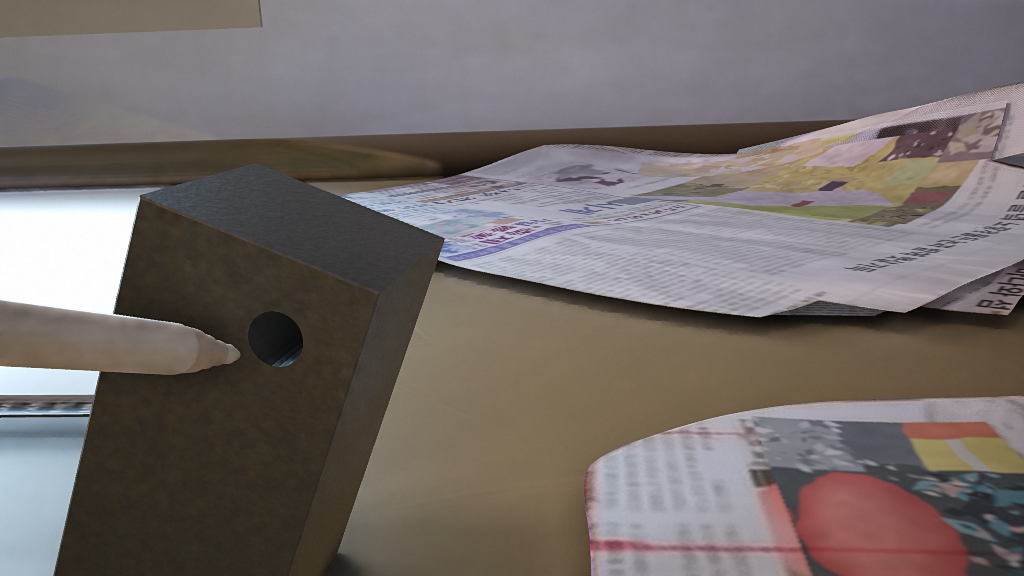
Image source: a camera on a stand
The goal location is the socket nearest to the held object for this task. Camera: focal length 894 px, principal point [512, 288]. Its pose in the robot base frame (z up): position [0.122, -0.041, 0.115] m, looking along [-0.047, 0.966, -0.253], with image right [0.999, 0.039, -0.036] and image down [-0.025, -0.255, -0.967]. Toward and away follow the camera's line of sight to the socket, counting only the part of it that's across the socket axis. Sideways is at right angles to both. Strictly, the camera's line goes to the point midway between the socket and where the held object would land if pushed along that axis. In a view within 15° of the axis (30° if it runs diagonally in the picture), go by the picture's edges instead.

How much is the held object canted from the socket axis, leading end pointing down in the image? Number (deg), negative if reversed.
20.7

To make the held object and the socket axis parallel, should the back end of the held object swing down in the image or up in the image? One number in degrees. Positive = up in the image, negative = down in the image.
-20.7

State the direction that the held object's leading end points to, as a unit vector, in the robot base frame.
[0.20, 0.91, -0.37]

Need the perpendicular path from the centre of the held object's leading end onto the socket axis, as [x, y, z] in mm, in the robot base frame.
[6.1, -0.8, 2.2]

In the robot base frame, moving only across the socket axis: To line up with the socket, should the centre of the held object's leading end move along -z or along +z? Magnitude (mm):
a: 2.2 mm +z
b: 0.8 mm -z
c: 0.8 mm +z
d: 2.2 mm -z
a

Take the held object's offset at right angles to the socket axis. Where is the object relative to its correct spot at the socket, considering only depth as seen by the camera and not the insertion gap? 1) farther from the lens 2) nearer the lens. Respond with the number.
1

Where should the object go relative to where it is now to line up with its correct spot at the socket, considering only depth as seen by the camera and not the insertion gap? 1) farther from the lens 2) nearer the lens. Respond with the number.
2
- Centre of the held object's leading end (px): [237, 355]
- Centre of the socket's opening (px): [275, 339]
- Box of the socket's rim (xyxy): [248, 311, 303, 366]
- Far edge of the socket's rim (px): [254, 354]
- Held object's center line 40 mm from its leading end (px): [70, 338]
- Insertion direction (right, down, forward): [0.17, -0.26, 0.95]
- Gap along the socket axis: 2.5 mm
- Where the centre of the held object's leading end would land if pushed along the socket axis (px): [243, 350]
